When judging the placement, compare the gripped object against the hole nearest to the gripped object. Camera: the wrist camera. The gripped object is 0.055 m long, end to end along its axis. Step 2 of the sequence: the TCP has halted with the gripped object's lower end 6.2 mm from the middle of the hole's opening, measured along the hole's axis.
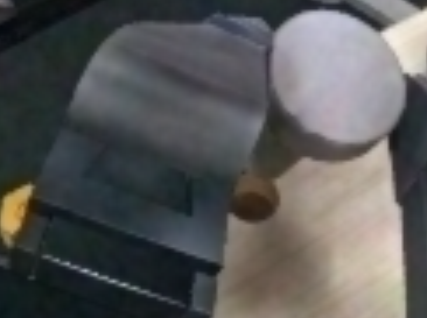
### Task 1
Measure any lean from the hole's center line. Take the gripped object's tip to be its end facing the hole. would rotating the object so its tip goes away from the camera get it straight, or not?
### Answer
no
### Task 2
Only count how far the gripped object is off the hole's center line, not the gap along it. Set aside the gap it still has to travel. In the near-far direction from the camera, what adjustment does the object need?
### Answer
Move it nearer the camera.
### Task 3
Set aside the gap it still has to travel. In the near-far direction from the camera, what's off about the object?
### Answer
It's too far from the camera.
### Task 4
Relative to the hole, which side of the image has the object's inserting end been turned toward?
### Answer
Left
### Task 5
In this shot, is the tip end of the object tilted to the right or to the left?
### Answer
It's tilted to the left.
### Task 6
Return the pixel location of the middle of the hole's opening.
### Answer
[252, 197]
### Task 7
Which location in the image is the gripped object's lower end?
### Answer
[265, 157]
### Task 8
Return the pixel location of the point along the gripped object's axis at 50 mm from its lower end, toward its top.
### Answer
[331, 83]
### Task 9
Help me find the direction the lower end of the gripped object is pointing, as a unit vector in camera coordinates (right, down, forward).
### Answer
[-0.30, 0.42, 0.85]
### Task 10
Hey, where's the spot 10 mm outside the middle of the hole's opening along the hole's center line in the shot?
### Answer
[255, 181]
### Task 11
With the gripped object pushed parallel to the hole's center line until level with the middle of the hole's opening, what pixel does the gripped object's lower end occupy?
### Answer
[263, 167]
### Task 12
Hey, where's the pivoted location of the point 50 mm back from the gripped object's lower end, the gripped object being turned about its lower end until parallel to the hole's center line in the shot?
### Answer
[287, 48]
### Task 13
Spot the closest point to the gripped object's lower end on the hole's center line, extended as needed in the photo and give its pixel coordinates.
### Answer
[254, 188]
